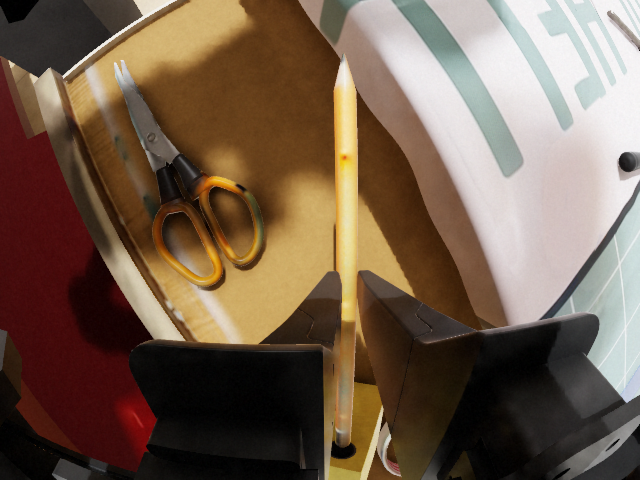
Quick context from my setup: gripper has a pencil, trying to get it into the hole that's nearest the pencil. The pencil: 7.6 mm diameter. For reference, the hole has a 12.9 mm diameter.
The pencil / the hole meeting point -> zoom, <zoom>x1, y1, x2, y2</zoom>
<zoom>300, 380, 400, 480</zoom>
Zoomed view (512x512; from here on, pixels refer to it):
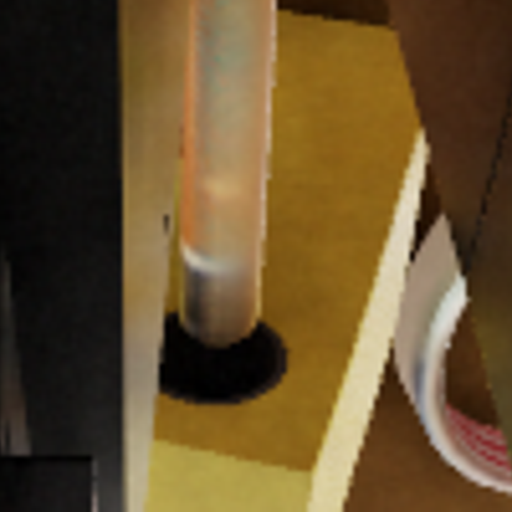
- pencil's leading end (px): [218, 325]
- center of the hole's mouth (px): [211, 354]
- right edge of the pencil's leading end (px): [257, 327]
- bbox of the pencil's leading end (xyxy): [180, 298, 256, 353]
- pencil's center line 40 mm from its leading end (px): [229, 25]
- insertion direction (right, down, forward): [-0.05, 1.00, 0.07]
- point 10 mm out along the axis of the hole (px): [219, 280]
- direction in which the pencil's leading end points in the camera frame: [0.02, 0.98, 0.22]

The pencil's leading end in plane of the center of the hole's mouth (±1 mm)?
yes
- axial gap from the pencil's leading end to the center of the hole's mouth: 1.0 mm
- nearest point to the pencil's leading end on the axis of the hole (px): [211, 347]
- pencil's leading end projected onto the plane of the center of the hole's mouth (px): [217, 332]

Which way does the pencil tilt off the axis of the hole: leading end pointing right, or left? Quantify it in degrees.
right, 3°

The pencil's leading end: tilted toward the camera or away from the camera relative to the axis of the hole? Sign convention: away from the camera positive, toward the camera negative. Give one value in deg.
+9

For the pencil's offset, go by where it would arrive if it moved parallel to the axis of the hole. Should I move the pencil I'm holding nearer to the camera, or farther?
I should move it nearer.

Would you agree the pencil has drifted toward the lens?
No
